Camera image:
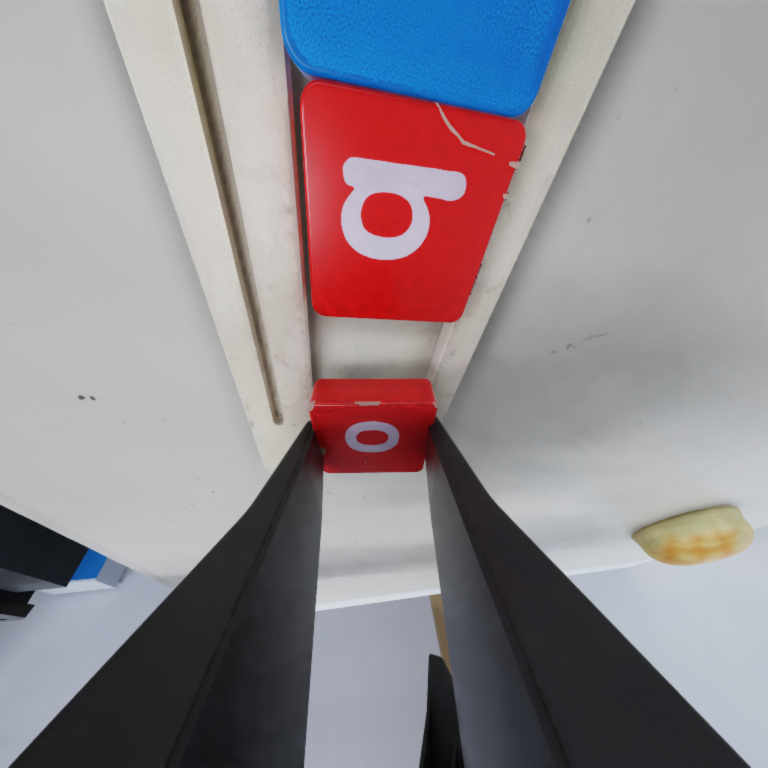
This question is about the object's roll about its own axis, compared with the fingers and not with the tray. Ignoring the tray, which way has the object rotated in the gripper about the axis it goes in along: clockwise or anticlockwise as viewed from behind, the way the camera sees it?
clockwise
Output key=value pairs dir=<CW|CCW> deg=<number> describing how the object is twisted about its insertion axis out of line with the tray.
dir=CCW deg=6
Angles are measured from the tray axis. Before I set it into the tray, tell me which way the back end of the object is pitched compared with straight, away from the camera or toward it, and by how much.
Toward the camera by 3°
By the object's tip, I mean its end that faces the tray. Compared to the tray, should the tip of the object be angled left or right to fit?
Left.
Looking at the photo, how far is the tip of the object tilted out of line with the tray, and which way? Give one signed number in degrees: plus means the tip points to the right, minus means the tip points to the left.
5°
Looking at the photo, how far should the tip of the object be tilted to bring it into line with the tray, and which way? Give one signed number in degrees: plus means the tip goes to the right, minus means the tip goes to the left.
-5°
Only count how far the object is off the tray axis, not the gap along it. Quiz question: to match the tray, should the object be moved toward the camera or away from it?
Toward it
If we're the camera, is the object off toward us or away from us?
away from us
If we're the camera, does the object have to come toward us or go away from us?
toward us
